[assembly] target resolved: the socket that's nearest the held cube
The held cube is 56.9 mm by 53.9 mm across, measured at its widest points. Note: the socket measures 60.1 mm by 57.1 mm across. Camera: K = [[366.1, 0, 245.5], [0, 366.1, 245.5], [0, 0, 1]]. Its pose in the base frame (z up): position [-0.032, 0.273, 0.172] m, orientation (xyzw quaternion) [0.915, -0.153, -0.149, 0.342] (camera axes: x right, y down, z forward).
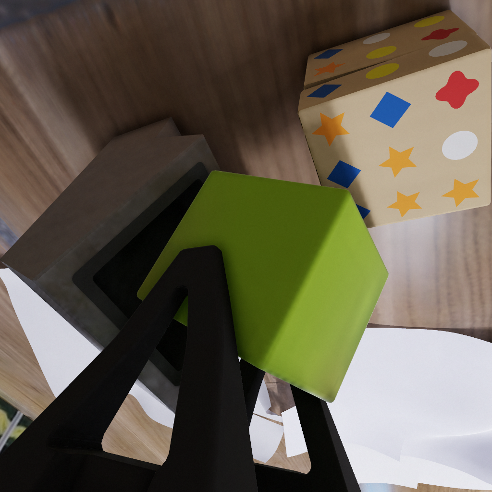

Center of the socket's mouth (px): (188, 277)
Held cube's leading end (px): (217, 263)
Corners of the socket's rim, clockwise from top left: (90, 278), (199, 176), (253, 277), (178, 372)
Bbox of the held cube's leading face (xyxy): [133, 168, 275, 341]
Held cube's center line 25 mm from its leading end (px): (263, 280)
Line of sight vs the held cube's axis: 47.2°
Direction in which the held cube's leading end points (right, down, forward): [-0.74, -0.23, 0.63]
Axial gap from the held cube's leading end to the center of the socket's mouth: 8.1 mm
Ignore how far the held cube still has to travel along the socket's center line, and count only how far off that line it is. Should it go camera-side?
Yes.
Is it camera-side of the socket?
No.
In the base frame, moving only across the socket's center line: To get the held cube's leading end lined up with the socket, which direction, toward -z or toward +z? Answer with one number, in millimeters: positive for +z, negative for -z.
9.3
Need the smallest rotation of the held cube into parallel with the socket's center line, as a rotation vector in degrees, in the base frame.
[-2, 2, 4]
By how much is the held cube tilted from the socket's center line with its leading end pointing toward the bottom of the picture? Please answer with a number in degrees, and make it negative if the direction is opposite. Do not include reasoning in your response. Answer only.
-4.0
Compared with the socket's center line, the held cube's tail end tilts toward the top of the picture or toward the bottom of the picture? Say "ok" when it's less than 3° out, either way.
Down
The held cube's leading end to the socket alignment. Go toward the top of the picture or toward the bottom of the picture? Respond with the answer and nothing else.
Down
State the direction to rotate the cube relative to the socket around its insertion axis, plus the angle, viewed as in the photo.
clockwise, 17.6°
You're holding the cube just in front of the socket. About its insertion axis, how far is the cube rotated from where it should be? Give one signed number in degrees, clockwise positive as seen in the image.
-17.6°
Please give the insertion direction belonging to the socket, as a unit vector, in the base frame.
[-0.89, 0.00, -0.46]
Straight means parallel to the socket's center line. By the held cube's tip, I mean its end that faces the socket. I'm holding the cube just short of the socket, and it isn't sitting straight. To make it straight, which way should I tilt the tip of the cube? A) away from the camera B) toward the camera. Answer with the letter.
A
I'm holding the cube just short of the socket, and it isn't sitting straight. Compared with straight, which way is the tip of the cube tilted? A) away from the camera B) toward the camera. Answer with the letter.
B
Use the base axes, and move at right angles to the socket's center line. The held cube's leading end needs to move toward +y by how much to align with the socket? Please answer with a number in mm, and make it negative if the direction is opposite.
0.0
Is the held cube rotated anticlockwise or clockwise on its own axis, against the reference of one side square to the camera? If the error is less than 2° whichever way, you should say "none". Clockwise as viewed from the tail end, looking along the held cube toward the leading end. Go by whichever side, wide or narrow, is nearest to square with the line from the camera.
Clockwise
